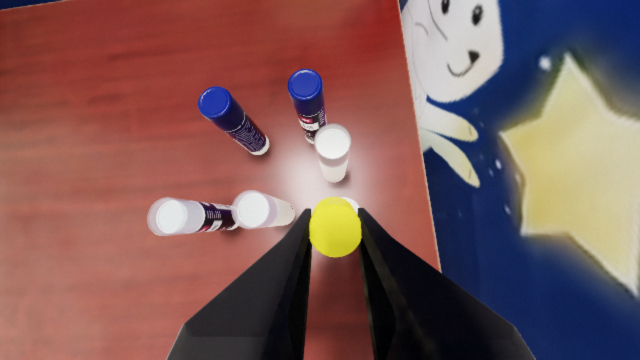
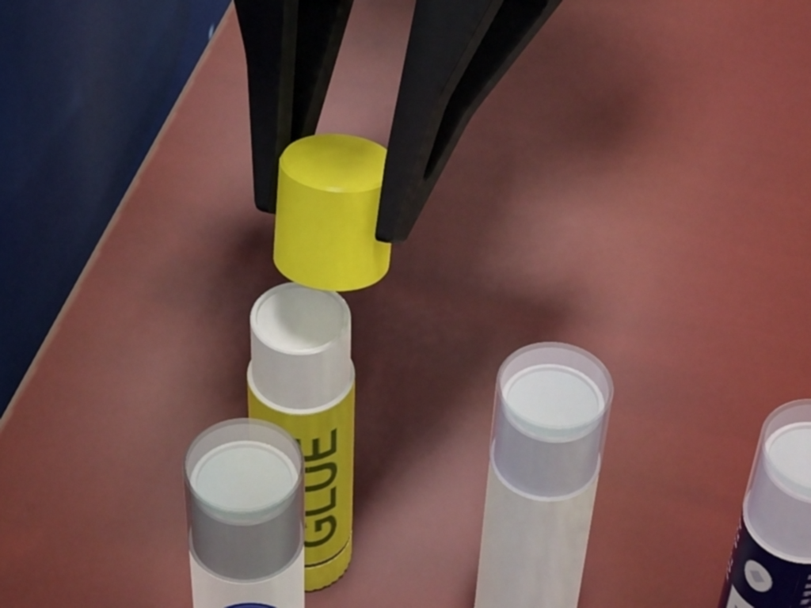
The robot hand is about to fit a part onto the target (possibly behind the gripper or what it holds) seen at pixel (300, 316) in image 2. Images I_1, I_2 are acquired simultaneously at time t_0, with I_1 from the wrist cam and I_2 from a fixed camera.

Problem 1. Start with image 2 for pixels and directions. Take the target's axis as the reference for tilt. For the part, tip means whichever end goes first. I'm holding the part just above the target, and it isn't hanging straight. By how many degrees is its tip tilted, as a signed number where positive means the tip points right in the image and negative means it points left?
-3°

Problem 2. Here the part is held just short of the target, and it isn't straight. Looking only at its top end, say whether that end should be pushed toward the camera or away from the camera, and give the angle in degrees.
Toward the camera, 14°

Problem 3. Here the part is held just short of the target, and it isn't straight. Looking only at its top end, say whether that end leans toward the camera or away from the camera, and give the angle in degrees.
Away from the camera, 14°

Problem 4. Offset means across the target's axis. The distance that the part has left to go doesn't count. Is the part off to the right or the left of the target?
It's off to the right.
